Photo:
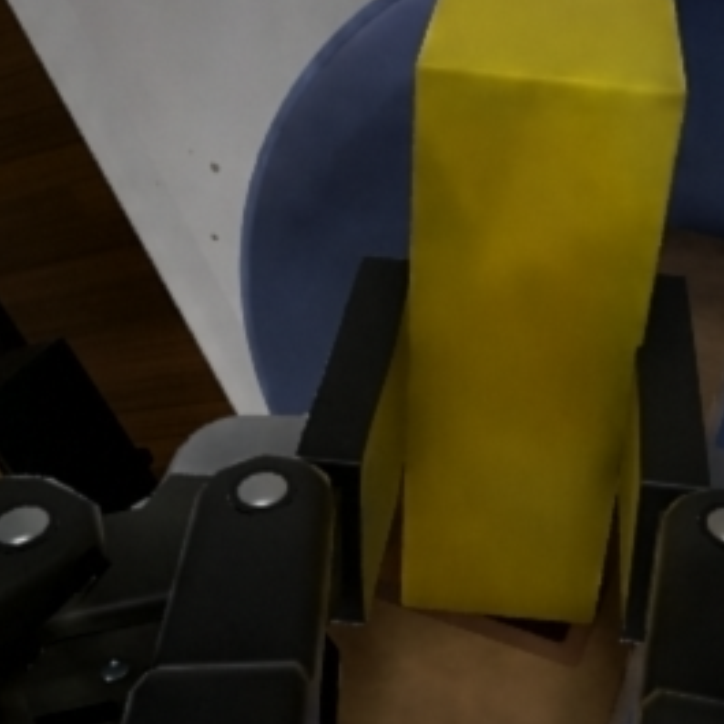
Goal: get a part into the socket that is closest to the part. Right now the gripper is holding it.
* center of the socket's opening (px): (503, 538)
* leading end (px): (503, 541)
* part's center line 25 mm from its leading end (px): (516, 413)
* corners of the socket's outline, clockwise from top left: (453, 449), (619, 502), (563, 644), (374, 577)
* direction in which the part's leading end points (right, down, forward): [-0.09, 0.83, 0.55]
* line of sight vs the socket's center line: 42°
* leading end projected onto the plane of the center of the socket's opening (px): (503, 548)
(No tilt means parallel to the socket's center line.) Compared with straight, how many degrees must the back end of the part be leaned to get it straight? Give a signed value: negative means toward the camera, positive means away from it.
+2°
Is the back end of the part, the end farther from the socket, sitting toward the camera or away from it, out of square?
Toward the camera
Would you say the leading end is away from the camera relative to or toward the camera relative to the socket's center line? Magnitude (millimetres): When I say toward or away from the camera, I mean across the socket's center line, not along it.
1.9 mm toward
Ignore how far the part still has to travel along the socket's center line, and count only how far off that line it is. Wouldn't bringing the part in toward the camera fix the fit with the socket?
No
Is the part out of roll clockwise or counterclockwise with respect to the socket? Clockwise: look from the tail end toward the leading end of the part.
counterclockwise
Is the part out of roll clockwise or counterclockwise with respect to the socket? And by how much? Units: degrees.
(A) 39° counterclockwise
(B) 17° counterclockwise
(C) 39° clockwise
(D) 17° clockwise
B
